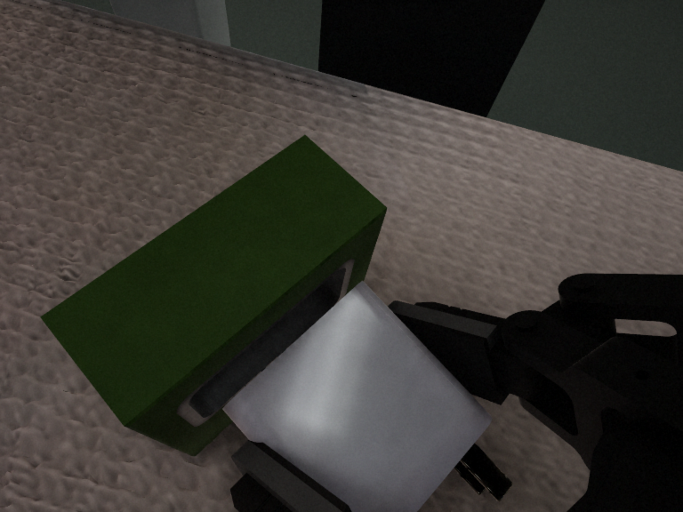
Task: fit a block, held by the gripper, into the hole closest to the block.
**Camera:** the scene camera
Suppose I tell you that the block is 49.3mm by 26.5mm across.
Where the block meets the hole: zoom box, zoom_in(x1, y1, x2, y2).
zoom_in(150, 132, 530, 512)
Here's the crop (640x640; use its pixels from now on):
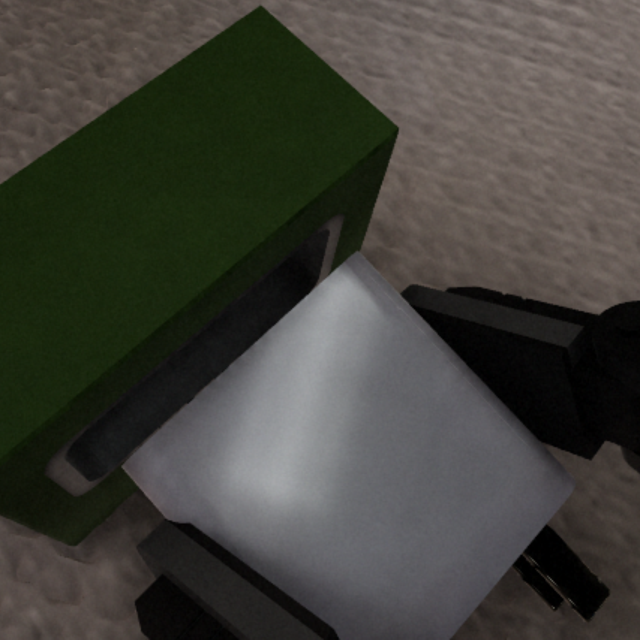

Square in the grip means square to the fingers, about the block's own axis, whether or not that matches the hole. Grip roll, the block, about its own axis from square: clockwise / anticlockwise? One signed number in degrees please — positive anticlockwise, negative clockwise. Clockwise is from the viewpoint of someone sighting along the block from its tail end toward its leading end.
11

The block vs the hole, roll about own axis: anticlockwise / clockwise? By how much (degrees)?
2° anticlockwise

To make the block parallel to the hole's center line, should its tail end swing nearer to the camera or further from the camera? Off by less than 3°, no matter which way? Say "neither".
nearer

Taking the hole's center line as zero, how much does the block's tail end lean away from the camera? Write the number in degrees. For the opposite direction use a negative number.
8

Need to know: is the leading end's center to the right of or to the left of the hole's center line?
right

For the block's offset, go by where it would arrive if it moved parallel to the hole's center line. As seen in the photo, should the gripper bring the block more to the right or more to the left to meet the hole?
It should bring it more to the left.
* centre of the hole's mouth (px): (209, 356)
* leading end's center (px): (242, 360)
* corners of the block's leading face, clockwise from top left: (119, 466), (363, 244), (333, 283), (129, 470)
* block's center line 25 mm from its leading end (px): (346, 475)
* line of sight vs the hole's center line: 77°
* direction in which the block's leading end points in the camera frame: [-0.68, -0.72, 0.12]
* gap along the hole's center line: 4.2 mm
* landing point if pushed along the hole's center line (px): (225, 343)
